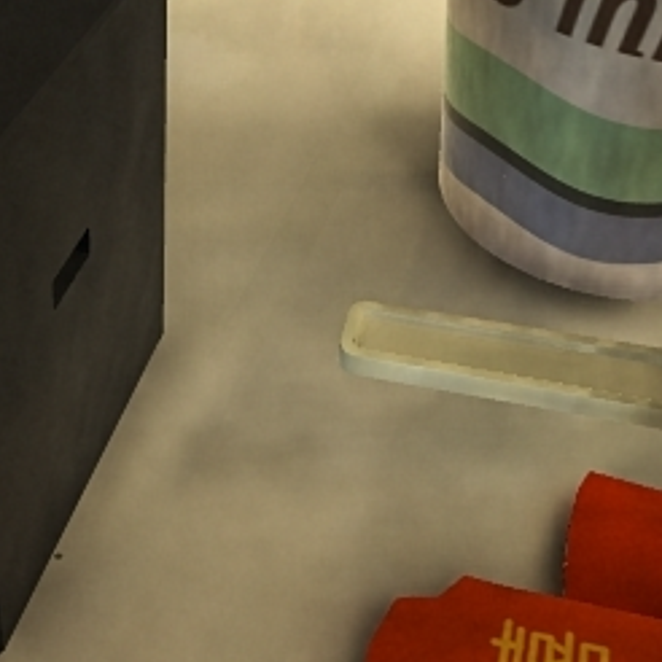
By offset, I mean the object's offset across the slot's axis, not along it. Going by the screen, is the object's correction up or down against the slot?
The correction is up on the screen.
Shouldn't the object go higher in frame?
Yes
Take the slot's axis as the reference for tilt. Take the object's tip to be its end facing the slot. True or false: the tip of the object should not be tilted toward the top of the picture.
False
